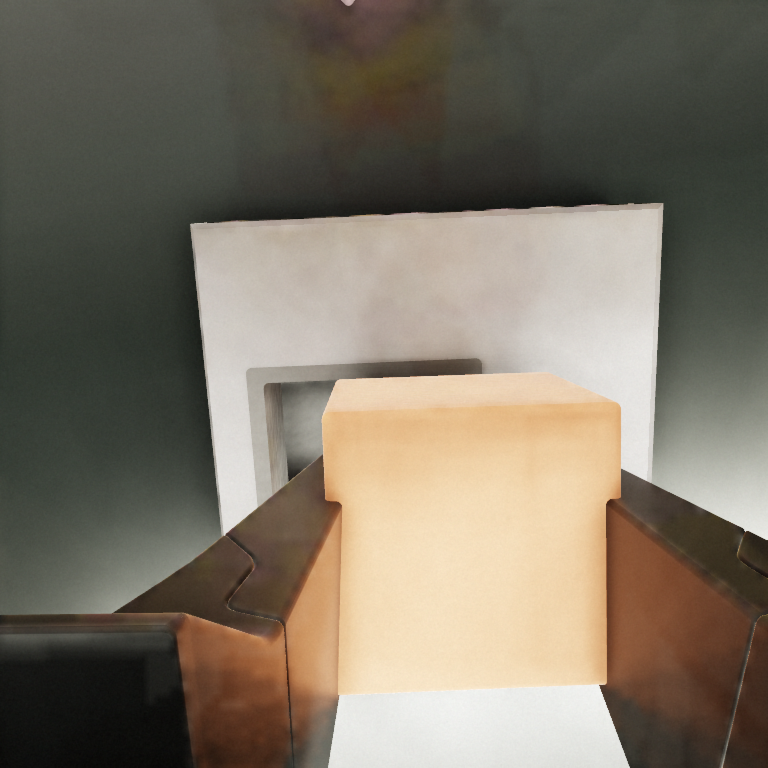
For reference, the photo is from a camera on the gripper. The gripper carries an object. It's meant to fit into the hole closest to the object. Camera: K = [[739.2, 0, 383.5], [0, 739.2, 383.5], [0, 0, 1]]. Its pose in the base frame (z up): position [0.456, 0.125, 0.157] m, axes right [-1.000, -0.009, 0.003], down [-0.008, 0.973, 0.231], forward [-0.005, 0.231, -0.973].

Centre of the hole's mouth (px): [369, 474]
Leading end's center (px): [446, 479]
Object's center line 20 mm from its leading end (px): [460, 515]
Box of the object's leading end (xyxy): [335, 371, 552, 585]
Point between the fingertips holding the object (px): [441, 481]
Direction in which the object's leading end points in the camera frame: [-0.02, -0.12, 0.99]
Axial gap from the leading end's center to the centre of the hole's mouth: 11.6 mm
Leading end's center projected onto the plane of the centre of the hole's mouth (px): [440, 456]
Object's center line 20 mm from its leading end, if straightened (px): [458, 531]
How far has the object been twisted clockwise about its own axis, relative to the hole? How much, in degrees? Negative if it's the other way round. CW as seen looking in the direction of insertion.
1
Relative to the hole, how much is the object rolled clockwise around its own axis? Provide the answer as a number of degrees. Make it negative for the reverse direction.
1
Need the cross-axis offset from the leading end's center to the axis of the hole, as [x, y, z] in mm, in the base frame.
[12.8, 3.5, 0.0]
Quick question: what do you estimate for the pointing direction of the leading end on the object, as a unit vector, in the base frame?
[0.01, 0.11, -0.99]
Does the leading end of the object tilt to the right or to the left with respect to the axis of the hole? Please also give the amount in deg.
1 degree left
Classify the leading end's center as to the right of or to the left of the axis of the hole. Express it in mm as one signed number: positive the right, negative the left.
13.1
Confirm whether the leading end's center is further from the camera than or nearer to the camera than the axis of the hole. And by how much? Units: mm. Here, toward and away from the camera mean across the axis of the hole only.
2.1 mm nearer
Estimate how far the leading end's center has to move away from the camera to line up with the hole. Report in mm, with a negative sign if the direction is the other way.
2.1
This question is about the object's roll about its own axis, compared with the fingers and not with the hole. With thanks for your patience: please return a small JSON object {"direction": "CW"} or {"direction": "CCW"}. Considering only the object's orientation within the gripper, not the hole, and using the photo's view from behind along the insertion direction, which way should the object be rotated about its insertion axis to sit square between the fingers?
{"direction": "CW"}
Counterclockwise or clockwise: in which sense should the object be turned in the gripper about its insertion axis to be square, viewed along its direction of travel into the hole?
Clockwise
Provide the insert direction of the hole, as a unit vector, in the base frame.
[0.00, 0.00, -1.00]
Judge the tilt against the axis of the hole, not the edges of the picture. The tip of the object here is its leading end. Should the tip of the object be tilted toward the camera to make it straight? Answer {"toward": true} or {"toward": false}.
{"toward": true}
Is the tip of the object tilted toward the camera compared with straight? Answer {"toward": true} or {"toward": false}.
{"toward": false}
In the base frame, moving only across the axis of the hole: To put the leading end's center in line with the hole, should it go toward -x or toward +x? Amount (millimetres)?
12.8 mm +x
